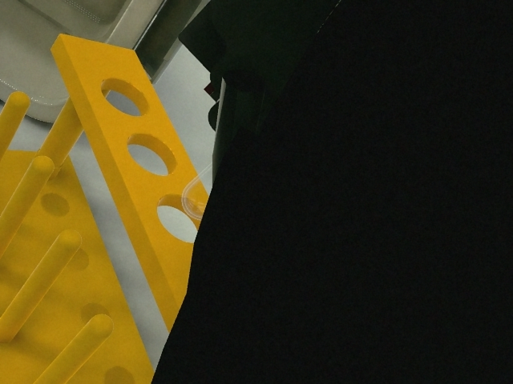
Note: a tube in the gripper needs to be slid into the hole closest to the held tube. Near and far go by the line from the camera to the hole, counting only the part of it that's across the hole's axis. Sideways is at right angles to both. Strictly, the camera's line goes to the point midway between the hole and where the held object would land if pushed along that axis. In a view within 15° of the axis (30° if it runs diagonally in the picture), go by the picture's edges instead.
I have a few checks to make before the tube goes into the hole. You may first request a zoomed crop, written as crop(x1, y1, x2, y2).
crop(130, 150, 260, 280)
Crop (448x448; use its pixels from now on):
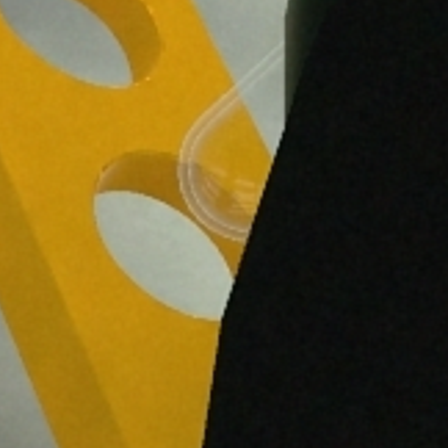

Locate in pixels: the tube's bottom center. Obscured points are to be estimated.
x=201, y=214

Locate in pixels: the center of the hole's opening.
x=185, y=233

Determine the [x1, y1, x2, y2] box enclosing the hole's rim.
[95, 153, 270, 317]

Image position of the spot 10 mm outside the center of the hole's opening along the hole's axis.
x=233, y=178

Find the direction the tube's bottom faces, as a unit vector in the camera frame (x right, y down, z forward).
[-0.72, 0.63, 0.28]

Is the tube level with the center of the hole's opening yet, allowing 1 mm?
No

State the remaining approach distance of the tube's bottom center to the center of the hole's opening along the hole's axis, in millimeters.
10 mm

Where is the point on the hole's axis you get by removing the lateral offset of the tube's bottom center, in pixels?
x=232, y=179

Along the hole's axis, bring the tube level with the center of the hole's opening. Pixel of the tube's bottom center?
x=153, y=268

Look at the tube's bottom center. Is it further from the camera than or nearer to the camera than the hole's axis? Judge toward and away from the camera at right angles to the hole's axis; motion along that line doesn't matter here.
Nearer

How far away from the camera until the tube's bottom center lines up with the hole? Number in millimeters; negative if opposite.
+8

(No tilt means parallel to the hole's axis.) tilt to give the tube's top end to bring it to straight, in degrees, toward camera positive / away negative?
+16°

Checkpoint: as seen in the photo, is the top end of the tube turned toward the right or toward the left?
right
